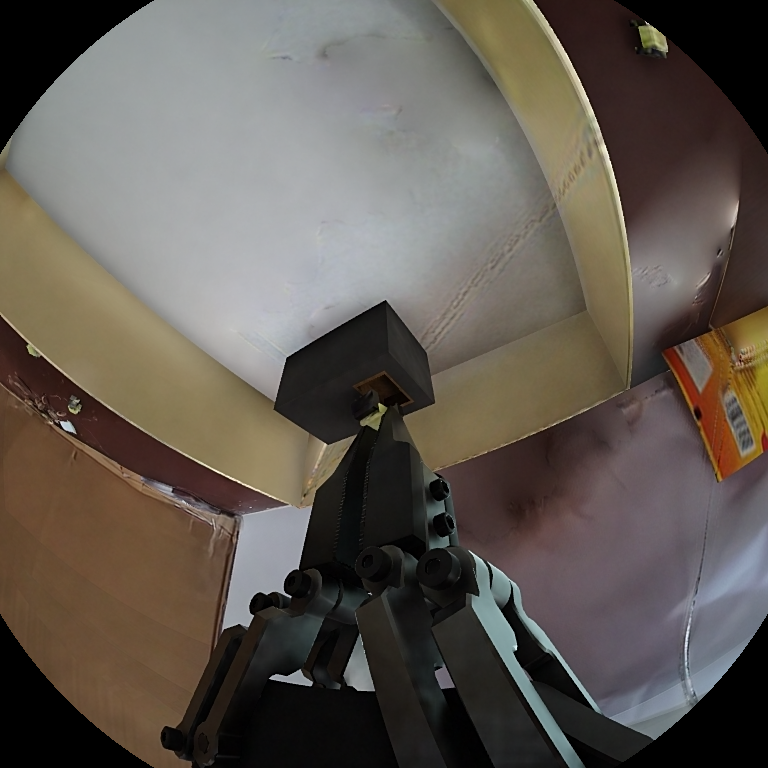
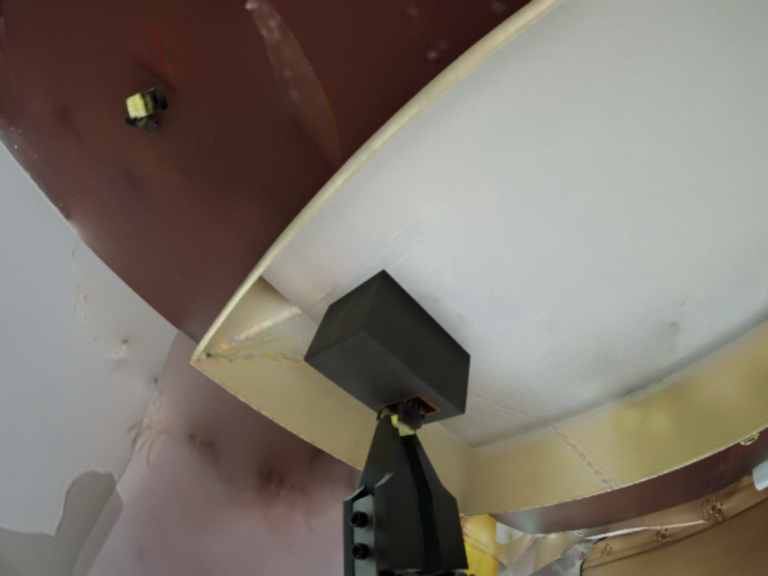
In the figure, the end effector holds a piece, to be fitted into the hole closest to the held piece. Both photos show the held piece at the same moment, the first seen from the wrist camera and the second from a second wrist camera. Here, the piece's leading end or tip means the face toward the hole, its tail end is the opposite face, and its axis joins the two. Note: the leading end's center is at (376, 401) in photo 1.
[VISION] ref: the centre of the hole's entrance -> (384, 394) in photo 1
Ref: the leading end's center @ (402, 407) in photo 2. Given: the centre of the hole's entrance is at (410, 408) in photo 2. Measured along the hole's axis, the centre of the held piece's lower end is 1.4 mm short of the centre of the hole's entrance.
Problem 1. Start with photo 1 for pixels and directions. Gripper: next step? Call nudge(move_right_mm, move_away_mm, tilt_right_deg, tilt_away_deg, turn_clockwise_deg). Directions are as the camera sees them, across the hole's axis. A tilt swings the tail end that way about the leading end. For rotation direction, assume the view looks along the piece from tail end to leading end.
nudge(3.0, -2.5, -8, -1, 8)
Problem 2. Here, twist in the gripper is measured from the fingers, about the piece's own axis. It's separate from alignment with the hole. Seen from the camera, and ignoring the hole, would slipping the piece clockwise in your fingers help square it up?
Yes
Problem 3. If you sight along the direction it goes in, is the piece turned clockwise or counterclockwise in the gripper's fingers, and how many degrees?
Counterclockwise, 5.2 degrees
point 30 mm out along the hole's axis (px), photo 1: (387, 469)
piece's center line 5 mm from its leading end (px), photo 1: (378, 412)
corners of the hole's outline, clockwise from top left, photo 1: (356, 387), (384, 374), (410, 400), (384, 411)
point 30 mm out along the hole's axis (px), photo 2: (394, 479)
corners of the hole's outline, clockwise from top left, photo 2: (384, 406), (418, 396), (437, 410), (403, 419)
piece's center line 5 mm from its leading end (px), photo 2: (399, 419)
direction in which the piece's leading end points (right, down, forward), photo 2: [0.21, -0.74, 0.64]
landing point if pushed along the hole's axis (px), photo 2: (403, 404)
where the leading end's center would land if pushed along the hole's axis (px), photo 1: (376, 398)
